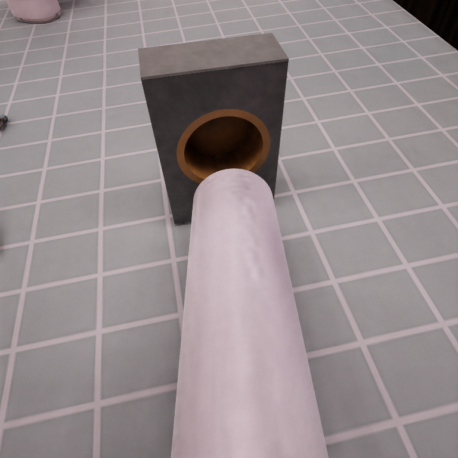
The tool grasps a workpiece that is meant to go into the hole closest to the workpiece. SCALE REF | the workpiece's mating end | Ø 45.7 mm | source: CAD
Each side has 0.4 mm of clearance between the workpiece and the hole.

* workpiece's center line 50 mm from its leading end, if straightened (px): [253, 274]
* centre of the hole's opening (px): [224, 151]
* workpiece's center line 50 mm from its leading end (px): [236, 263]
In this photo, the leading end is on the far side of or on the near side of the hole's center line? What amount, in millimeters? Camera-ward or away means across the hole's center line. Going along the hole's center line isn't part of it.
far side, 17 mm
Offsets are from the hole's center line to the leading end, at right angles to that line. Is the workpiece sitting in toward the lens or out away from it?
out
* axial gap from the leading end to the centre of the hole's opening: 24 mm
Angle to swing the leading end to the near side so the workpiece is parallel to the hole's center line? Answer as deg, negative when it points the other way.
13
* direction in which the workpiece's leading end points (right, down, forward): [-0.03, -0.64, 0.77]
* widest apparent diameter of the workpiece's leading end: 78 px
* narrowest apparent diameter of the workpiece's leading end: 64 px
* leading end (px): [233, 201]
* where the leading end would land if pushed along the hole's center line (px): [225, 173]
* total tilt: 15 degrees
